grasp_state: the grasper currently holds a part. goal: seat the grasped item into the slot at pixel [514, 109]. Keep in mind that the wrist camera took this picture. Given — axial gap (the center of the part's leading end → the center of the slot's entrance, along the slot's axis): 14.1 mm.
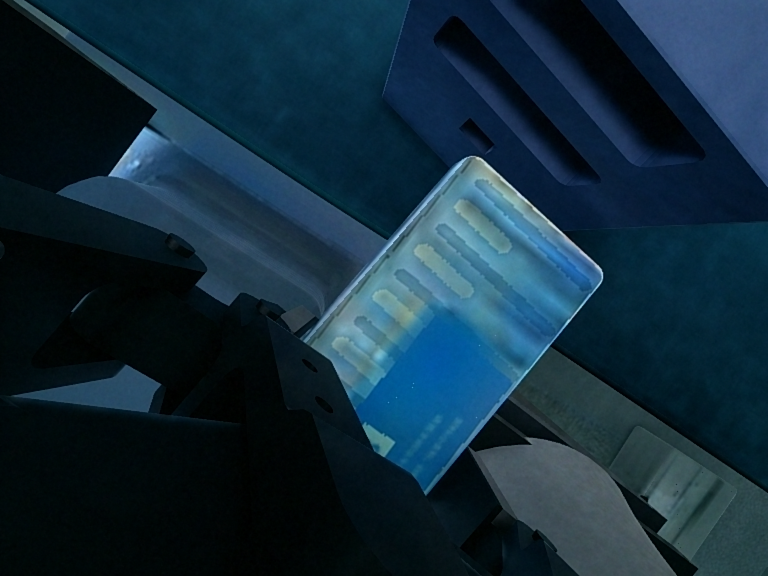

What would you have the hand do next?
Tilt the part's rear end 3° left and 3° to the far side, pivoting on its leading end. Turn it 6° clockwise, as seen from its rear end. Move the part 24 mm left and 10 mm to the near side. Then guide it straight in.
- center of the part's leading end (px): (531, 212)
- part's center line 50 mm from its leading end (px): (422, 339)
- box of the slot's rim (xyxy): [433, 19, 600, 185]
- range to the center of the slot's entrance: 13.1 cm
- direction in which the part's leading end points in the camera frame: [0.65, -0.76, 0.04]
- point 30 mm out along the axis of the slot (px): (439, 187)
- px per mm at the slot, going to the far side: 1.9
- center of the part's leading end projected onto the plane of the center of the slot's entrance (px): (564, 178)
